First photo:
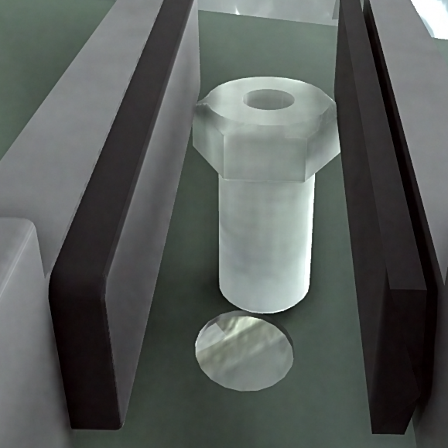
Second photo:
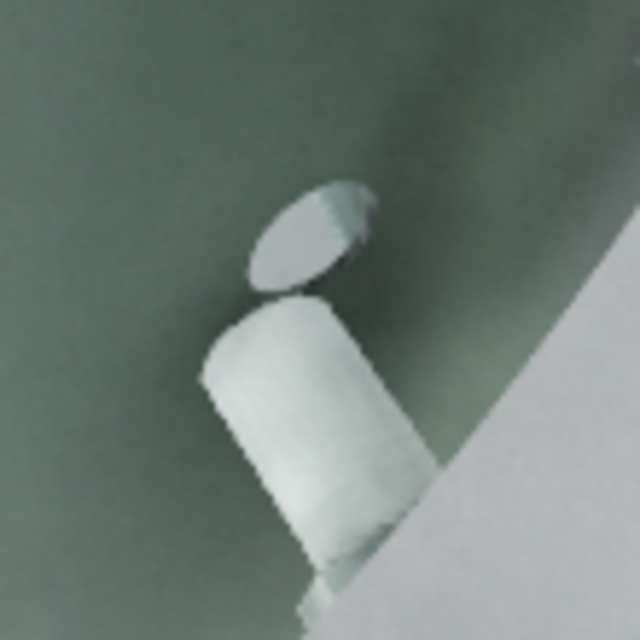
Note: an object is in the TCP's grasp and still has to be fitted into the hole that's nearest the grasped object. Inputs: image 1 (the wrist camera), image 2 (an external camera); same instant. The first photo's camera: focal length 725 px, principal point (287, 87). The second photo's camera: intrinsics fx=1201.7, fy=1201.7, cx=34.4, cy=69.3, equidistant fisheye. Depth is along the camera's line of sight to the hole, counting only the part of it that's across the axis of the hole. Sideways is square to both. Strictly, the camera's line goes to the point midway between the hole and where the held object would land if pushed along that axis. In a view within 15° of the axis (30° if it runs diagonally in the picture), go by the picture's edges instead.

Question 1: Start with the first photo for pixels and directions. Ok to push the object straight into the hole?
No. Tilt the object's rear end 5.2° right and 7.1° toward the camera, pivoting on its leading end. Move the object 1.3 mm left and 8.0 mm toward the camera. Then guide it straight in.
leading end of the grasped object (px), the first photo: (264, 286)
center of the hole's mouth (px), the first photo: (245, 348)
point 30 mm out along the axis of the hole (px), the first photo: (272, 129)
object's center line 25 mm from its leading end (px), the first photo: (268, 99)
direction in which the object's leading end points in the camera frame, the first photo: [-0.03, 0.92, 0.38]
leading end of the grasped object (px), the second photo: (261, 338)
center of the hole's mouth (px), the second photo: (313, 241)
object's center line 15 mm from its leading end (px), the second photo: (366, 499)
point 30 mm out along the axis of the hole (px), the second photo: (565, 547)
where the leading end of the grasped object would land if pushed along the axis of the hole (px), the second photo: (248, 320)
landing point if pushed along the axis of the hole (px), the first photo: (262, 298)

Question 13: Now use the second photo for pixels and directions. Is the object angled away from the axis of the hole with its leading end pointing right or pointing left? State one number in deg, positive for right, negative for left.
3.4

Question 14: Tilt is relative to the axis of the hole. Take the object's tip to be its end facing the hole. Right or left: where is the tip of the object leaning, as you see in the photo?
right

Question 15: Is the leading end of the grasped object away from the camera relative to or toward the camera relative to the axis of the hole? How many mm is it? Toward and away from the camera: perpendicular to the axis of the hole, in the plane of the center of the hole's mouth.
away, 3.0 mm
